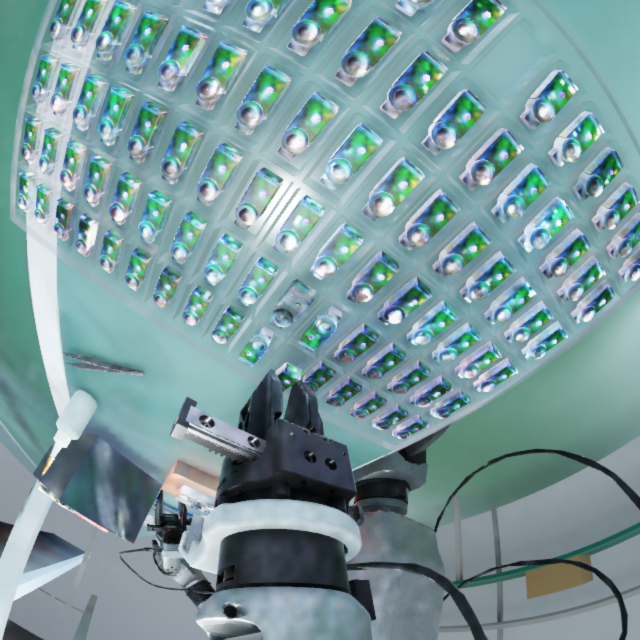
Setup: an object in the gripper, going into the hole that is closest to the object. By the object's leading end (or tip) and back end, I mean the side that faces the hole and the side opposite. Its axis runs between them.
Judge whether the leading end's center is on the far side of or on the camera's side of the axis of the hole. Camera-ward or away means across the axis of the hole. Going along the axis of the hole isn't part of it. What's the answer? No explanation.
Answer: far side
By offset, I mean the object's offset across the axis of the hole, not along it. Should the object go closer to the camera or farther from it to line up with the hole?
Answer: Closer
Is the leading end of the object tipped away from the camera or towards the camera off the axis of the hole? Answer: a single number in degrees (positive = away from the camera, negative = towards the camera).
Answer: -7
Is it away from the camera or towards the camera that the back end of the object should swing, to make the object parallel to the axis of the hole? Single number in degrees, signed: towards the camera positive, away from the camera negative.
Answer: 7
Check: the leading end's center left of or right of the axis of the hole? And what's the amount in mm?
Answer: 0 mm
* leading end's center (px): [282, 375]
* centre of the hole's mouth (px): [285, 366]
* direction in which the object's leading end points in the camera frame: [0.15, -0.71, 0.68]
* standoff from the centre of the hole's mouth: 5 mm
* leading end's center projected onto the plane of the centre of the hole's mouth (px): [284, 370]
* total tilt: 7°
